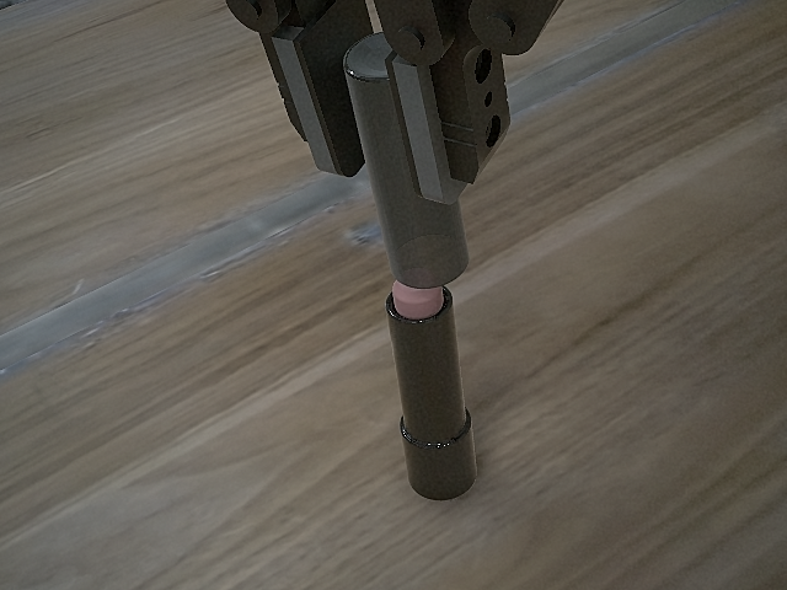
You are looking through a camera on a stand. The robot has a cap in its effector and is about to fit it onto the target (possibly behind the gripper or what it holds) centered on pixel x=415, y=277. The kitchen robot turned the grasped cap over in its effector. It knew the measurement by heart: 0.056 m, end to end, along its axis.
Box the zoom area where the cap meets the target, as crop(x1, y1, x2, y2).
crop(360, 160, 530, 330)
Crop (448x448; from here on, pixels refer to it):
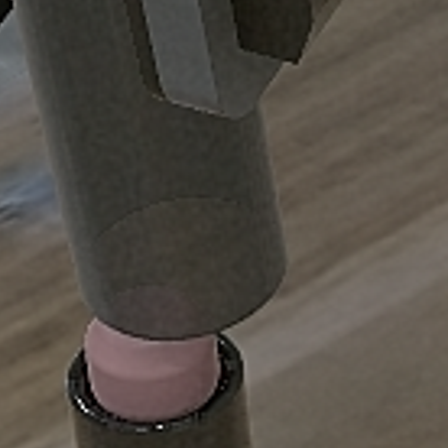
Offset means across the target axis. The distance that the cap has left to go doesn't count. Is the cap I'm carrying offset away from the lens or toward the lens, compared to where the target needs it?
It's offset away from the lens.
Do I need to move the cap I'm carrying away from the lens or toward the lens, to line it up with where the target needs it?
I need to move it toward the lens.
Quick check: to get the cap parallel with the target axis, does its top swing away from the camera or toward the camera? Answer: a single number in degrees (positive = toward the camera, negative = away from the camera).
-5
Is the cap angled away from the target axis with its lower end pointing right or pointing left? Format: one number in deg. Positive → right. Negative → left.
3
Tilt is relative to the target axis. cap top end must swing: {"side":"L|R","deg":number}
{"side":"R","deg":3}
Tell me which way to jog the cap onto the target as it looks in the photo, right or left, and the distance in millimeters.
Left, 4 millimeters
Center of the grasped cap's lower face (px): (182, 267)
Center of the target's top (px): (145, 311)
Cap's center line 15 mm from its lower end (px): (156, 137)
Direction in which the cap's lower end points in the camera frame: [0.17, 0.70, 0.69]
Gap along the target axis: 3 mm
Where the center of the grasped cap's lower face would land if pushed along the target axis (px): (185, 291)
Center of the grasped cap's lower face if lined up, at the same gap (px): (142, 287)
